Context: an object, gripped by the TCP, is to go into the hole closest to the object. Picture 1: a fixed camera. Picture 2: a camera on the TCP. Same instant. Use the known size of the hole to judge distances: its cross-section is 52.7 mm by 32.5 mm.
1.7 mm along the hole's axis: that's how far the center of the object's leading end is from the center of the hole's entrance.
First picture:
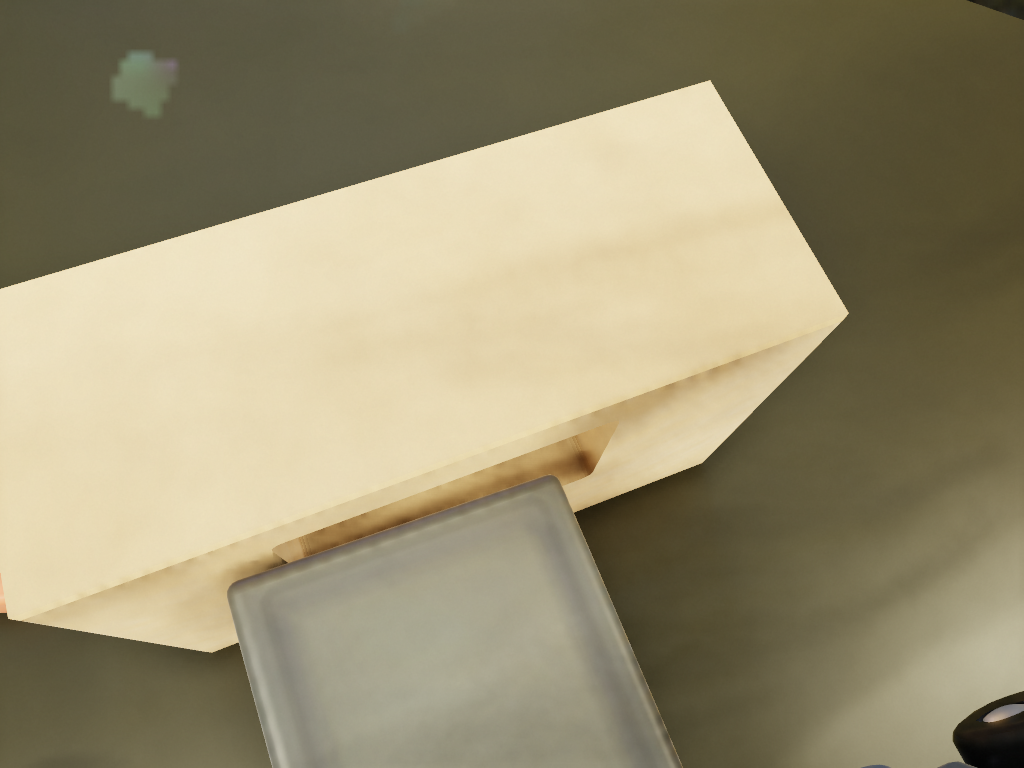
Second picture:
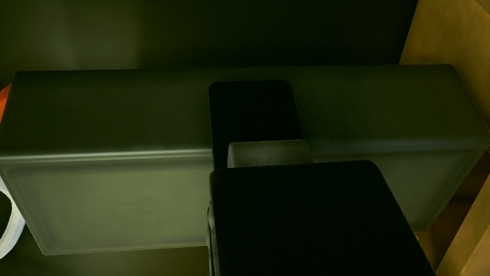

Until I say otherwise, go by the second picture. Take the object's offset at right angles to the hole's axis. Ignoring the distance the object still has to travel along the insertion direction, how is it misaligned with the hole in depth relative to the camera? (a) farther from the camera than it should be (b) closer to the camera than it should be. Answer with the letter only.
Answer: b

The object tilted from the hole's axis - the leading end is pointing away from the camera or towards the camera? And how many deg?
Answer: towards, 0.3 degrees

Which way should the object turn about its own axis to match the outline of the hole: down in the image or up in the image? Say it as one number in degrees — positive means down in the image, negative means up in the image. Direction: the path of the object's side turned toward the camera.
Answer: -9.2

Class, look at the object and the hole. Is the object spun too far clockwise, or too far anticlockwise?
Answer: clockwise
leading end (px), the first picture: (395, 545)
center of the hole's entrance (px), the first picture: (454, 506)
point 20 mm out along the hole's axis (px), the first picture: (500, 627)
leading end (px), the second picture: (440, 153)
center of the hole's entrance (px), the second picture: (439, 185)
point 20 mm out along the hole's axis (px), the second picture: (381, 188)
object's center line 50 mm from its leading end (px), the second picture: (286, 159)
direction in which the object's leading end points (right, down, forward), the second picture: [0.99, -0.03, 0.12]
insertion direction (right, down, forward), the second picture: [0.99, -0.03, 0.12]
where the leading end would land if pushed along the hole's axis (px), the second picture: (445, 152)
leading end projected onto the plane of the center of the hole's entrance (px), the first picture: (391, 535)
